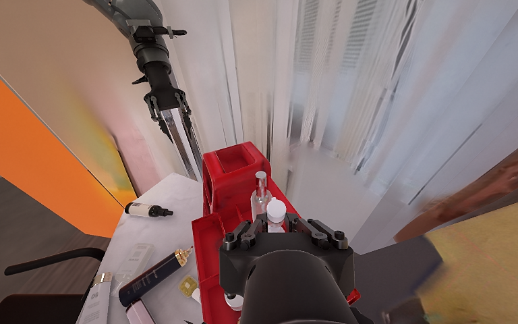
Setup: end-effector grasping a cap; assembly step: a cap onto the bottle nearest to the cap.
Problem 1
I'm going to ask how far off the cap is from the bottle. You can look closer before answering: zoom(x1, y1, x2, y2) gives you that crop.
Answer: zoom(240, 180, 340, 280)
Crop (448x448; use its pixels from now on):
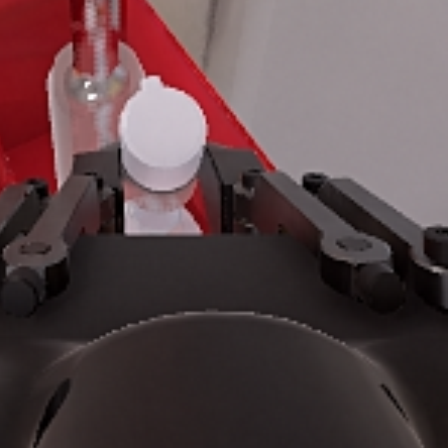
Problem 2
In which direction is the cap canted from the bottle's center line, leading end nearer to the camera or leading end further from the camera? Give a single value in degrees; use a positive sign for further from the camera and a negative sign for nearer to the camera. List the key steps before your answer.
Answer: Leading end at (158, 173)
30 mm back along its center line: (161, 143)
If it were straight, that would be at (161, 117)
The difference has a component of 23.1 px nearer to the camera
At about 2.9 px/mm, that's 23.1 / 2.9 = 8.0 mm
Its top leans asin(8.0 / 30) = 15° that way, so its leading end points further from the camera
Answer: +15
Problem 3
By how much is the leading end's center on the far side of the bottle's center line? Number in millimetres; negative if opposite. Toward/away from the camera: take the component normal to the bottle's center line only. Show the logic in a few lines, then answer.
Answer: Leading end at (158, 173), bottle at (155, 207)
Gap along the axis ≈ 24.8 mm
Pushed straight on, it lands at (155, 213)
Its miss has a component of 6.3 px nearer to the camera
Scale that way ≈ 2.7 px/mm
Offset = 6.3 / 2.7 = 2.3 mm
Answer: -2.3
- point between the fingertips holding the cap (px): (157, 149)
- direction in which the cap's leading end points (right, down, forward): [0.06, 0.59, 0.80]
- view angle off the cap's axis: 16 degrees
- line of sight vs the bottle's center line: 29 degrees
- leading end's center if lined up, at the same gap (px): (157, 167)
